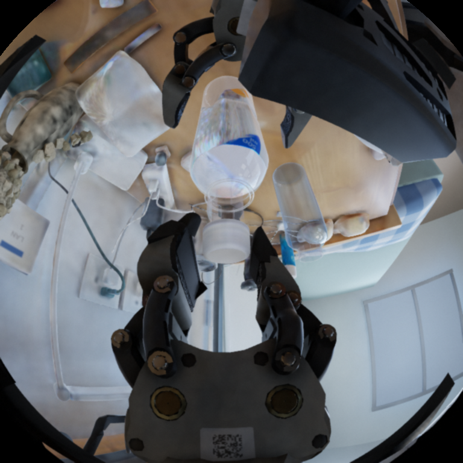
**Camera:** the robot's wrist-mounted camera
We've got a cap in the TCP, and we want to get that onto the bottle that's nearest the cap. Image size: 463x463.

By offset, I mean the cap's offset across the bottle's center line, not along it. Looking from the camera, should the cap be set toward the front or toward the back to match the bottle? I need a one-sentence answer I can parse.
It should be set toward the front.

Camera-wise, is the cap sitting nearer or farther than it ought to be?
farther

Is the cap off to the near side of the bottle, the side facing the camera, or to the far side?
far
